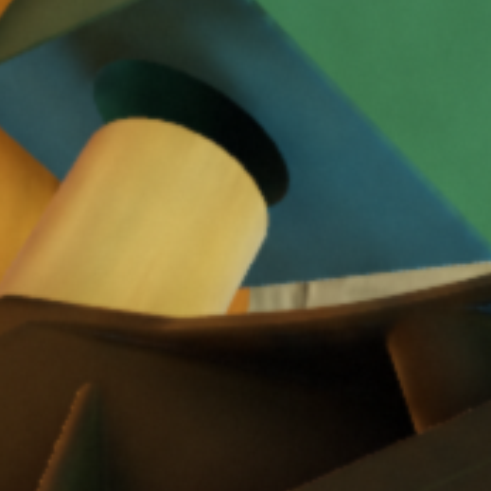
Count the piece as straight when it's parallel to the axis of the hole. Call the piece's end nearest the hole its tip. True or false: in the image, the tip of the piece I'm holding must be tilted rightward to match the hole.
True
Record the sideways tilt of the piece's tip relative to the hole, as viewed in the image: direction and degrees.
Left, 2°
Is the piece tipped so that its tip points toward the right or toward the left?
Its tip points toward the left.
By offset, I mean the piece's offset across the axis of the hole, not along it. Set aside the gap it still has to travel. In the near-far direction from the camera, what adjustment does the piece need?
Move it farther from the camera.
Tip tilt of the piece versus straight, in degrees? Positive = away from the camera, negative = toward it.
+10°
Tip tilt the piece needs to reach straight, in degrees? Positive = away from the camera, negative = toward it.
-10°
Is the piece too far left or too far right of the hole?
right
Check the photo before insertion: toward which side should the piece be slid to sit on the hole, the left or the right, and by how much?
The left, 3 mm
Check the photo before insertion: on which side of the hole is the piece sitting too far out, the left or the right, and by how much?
The right, 3 mm
